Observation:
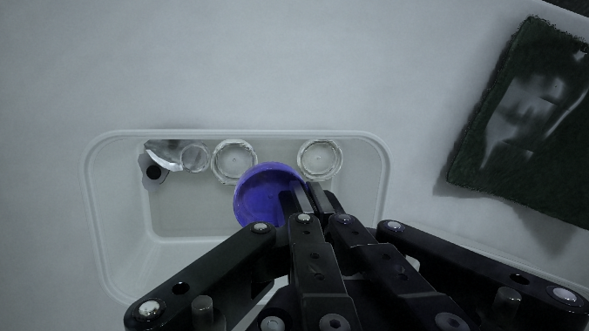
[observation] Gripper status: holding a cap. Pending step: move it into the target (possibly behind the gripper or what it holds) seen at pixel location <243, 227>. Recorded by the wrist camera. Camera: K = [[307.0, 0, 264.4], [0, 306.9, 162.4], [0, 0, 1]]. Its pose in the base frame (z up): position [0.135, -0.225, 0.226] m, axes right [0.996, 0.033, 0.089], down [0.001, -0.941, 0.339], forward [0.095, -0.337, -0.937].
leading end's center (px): [270, 195]
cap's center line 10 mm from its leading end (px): [272, 203]
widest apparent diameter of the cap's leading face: 72 px
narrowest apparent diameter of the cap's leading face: 65 px
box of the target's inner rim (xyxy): [76, 135, 396, 308]
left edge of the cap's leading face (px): [234, 199]
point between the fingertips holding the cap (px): [302, 197]
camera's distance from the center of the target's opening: 18.3 cm
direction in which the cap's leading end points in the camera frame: [-0.07, -0.33, 0.94]
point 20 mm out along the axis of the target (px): [244, 248]
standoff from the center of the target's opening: 5.4 mm
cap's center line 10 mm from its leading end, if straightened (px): [272, 203]
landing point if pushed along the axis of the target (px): [269, 191]
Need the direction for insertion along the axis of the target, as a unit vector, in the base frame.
[0.00, 0.00, -1.00]
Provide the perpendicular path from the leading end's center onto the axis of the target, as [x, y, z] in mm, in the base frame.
[-14.1, -23.4, 0.0]
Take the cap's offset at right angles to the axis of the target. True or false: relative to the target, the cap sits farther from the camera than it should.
False
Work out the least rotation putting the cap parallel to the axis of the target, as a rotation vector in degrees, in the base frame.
[1, 1, 0]
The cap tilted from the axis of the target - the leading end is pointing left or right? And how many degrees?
1° right
